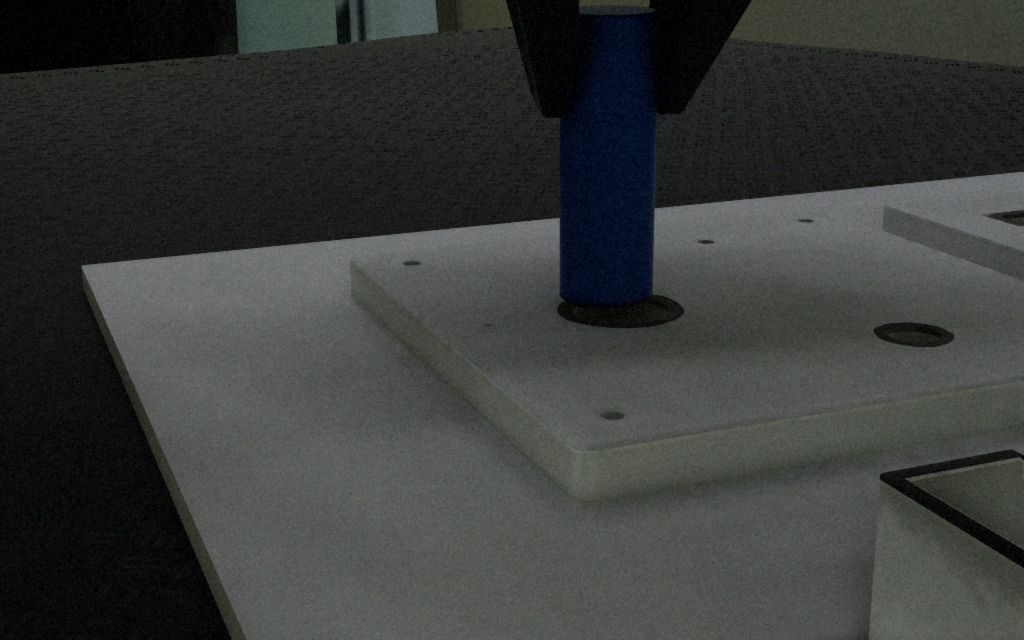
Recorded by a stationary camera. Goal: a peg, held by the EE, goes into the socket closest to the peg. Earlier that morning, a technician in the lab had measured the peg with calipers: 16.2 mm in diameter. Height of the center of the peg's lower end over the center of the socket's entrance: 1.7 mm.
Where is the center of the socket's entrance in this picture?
(620, 309)
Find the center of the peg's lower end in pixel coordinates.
(605, 296)
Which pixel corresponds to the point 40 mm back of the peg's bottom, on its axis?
(608, 66)
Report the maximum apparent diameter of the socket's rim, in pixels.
99 px
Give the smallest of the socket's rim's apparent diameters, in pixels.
28 px
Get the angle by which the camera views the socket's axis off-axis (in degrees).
73°
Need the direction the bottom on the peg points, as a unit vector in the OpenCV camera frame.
[0.01, 0.95, 0.31]
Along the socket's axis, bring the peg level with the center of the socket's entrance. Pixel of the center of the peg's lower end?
(605, 306)
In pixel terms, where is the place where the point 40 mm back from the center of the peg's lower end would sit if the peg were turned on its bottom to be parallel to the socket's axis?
(608, 65)
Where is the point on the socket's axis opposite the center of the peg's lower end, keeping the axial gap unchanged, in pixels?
(620, 299)
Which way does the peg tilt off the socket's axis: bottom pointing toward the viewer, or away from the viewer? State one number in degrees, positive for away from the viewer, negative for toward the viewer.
1
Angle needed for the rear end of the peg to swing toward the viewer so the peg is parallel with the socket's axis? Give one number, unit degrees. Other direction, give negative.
-1
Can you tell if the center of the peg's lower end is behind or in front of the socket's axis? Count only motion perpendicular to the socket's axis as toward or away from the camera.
Behind
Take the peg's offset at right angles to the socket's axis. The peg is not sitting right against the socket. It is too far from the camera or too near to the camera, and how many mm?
Too far from the camera, by 1.8 mm.
